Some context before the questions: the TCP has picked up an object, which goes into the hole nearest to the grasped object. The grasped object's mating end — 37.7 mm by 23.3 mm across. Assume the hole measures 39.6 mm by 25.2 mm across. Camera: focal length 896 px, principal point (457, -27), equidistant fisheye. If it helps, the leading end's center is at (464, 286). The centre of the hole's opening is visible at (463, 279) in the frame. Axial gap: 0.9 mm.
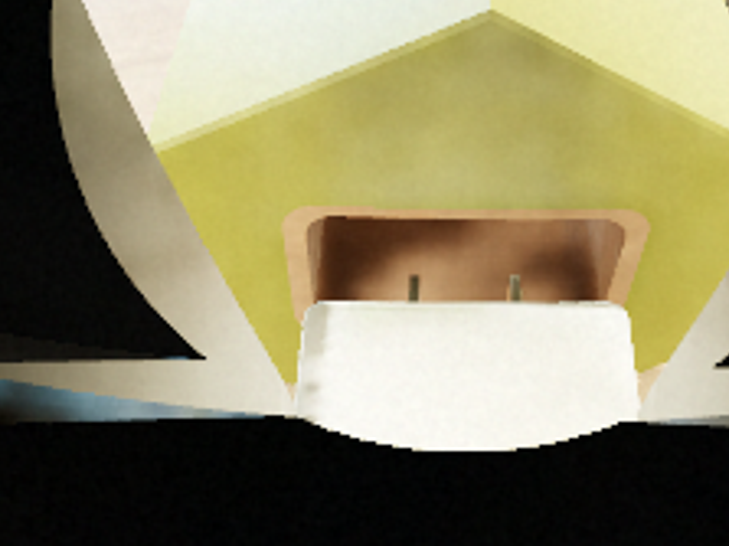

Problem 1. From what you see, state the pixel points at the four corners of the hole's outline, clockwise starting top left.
(303, 214), (631, 218), (596, 328), (315, 326)
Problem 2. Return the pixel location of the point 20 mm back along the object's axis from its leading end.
(466, 428)
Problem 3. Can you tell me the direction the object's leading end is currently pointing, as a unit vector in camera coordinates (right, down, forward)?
[-0.01, -0.63, 0.78]
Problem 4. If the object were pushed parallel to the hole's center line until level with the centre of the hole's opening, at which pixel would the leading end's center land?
(464, 280)
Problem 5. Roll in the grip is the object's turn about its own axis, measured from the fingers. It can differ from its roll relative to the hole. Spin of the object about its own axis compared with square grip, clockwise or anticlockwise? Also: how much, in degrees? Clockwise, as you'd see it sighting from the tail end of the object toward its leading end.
Clockwise, 0.7°
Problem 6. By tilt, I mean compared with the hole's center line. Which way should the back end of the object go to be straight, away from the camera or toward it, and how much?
Toward the camera, 3.6 degrees.
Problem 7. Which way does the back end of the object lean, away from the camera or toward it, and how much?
Away from the camera, 3.6 degrees.
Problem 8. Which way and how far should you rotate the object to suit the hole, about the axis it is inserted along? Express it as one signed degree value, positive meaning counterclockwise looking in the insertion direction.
-2.3°
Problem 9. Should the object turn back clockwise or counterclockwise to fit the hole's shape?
clockwise
